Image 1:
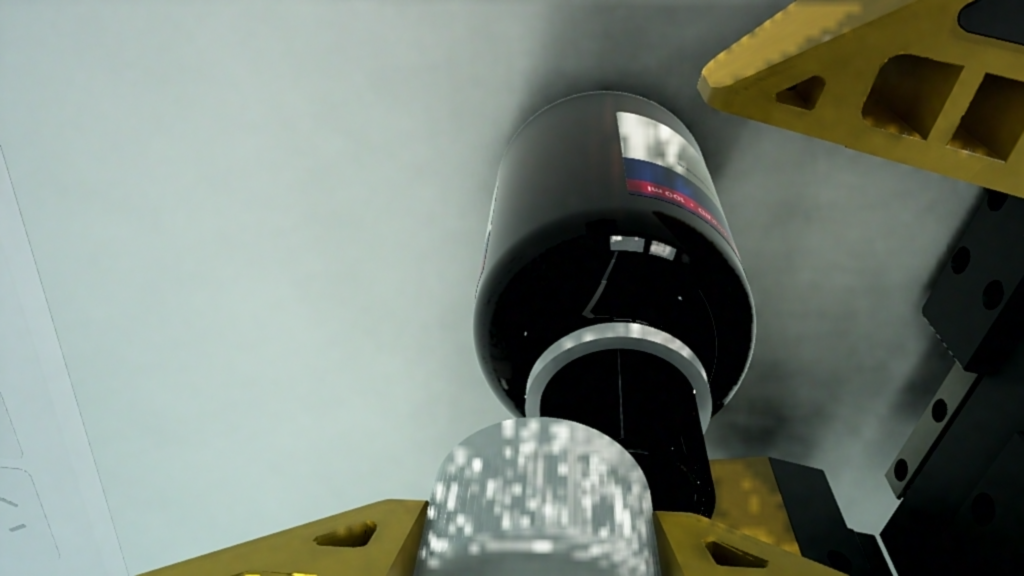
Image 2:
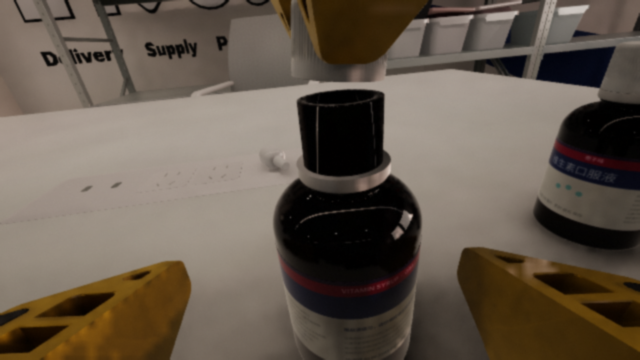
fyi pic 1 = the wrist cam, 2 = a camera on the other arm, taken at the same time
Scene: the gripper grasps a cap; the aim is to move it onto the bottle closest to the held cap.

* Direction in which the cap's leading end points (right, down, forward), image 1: [0.06, -0.45, 0.89]
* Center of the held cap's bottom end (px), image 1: (540, 505)

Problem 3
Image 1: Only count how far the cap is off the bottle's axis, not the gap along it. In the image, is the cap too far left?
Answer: Yes

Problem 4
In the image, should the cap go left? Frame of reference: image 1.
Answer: No
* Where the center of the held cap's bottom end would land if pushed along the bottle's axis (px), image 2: (338, 90)
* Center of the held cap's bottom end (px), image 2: (337, 77)
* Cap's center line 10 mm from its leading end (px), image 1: (537, 566)

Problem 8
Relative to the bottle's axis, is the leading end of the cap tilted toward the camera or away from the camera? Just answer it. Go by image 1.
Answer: Away

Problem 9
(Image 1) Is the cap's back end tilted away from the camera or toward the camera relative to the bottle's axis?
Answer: Toward
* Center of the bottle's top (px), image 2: (339, 96)

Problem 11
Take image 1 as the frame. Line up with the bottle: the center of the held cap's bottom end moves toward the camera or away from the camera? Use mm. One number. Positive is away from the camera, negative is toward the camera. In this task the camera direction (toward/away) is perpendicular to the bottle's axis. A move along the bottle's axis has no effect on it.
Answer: +3.6

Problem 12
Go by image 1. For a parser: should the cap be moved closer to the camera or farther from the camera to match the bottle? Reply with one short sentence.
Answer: It should be moved farther from the camera.
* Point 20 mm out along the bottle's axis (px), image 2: (335, 8)
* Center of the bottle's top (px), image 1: (624, 503)

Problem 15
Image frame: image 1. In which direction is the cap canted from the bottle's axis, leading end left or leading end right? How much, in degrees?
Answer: 0°

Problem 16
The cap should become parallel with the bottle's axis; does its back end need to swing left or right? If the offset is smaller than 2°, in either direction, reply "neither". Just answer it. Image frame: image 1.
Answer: neither
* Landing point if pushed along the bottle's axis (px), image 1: (541, 483)

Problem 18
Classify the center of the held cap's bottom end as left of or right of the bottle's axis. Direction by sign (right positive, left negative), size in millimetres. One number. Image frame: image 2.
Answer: -0.3
